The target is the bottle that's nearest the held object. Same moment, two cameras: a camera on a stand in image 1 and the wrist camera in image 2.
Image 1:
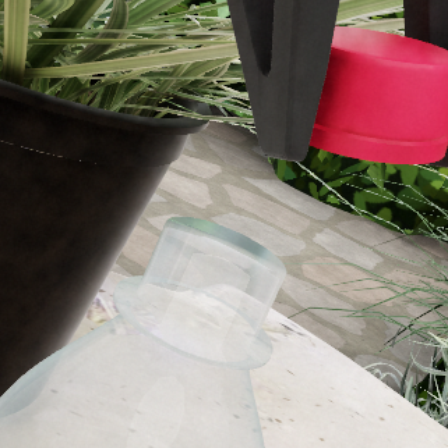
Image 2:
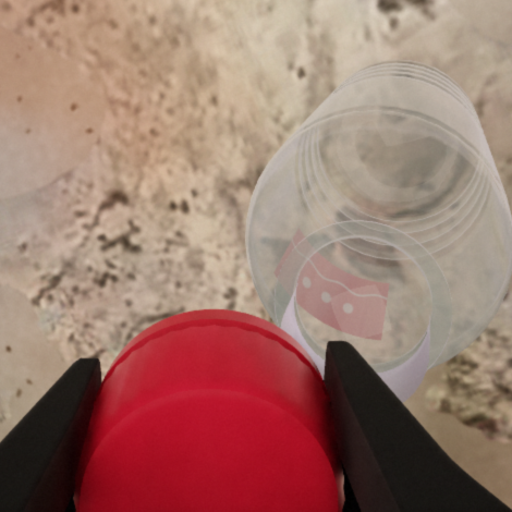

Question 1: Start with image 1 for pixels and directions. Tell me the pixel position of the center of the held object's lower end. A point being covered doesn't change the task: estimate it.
[361, 137]

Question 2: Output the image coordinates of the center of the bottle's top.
[226, 247]

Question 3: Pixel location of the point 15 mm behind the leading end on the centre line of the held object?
[377, 59]

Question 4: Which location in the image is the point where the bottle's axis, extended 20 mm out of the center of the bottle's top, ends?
[268, 152]

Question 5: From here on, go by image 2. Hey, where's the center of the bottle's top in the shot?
[352, 345]

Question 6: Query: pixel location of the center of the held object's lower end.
[213, 418]

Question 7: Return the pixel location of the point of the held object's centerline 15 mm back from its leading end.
[210, 491]

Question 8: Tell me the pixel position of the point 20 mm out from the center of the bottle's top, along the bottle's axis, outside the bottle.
[339, 407]

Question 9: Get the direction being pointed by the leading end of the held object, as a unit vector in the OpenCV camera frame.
[-0.02, -0.17, 0.98]

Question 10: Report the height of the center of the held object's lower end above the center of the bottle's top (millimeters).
28.7 mm

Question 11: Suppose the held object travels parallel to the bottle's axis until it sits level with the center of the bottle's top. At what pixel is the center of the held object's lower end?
[258, 329]

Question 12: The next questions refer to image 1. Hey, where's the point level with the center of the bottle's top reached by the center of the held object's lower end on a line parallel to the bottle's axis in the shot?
[299, 269]

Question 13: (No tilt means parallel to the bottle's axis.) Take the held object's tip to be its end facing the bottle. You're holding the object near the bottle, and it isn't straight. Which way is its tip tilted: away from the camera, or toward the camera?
away

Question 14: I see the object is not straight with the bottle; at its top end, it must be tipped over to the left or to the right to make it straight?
It must be tipped to the right.

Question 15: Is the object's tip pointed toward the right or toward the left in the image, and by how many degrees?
Toward the right, 13°
